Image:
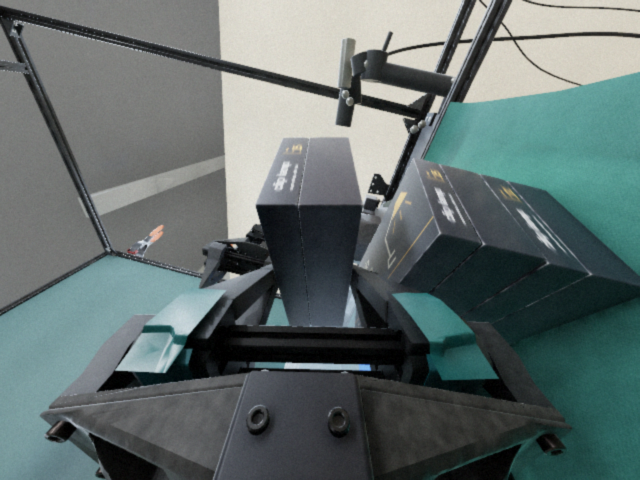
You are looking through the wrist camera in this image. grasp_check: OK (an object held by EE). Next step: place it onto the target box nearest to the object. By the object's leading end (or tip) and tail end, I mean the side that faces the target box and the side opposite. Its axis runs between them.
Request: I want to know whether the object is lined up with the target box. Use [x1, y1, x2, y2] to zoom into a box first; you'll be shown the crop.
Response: [160, 80, 480, 400]
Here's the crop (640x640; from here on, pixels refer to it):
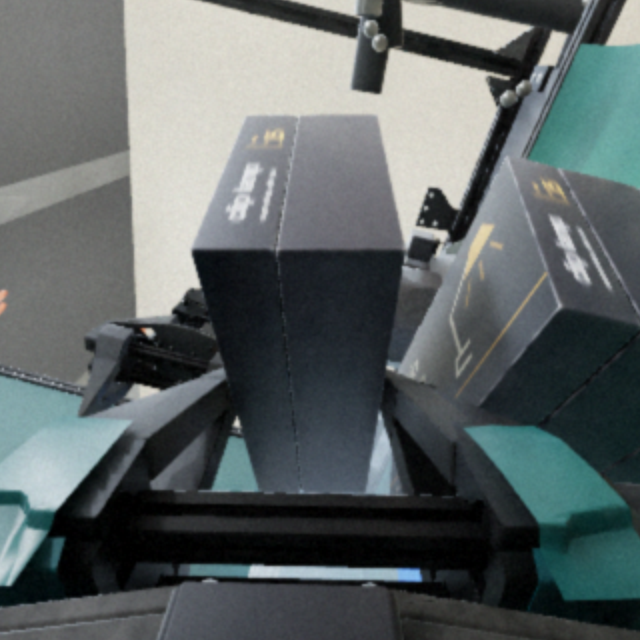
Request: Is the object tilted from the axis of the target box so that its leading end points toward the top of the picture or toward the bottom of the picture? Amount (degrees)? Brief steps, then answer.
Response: Leading end at (371, 324)
50 mm back along its center line: (255, 323)
If it were straight, that would be at (259, 295)
The difference has a component of 28.0 px toward the bottom of the picture
At about 2.31 px/mm, that's 28.0 / 2.31 = 12.1 mm
Its tail end leans asin(12.1 / 50) = 14° that way, so its leading end points toward the top of the picture
Final answer: 14° up
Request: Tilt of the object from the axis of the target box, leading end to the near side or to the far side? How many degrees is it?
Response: 1° to the near side
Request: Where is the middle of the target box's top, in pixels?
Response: (440, 354)
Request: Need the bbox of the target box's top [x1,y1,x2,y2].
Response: [386, 153, 558, 516]
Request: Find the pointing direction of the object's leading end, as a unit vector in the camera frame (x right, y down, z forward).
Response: [1.00, 0.01, -0.03]
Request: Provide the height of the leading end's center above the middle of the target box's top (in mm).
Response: 32.2
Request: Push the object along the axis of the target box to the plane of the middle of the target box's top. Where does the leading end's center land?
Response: (443, 343)
